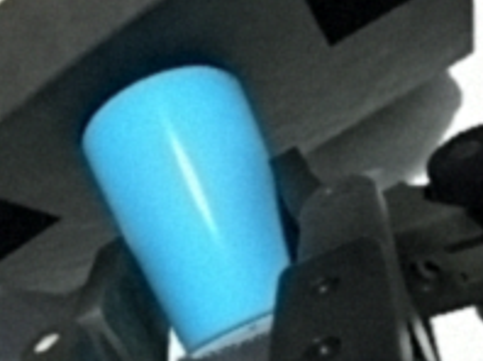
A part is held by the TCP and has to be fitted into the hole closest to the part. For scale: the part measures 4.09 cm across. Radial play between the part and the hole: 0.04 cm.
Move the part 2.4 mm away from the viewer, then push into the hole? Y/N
Yes. It's already straight, so go ahead.
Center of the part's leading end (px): (163, 122)
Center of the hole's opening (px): (160, 118)
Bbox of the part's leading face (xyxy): [81, 65, 241, 170]
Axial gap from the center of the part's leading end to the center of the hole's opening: 2.9 mm
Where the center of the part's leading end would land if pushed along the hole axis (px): (159, 113)
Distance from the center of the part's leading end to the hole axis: 2.4 mm
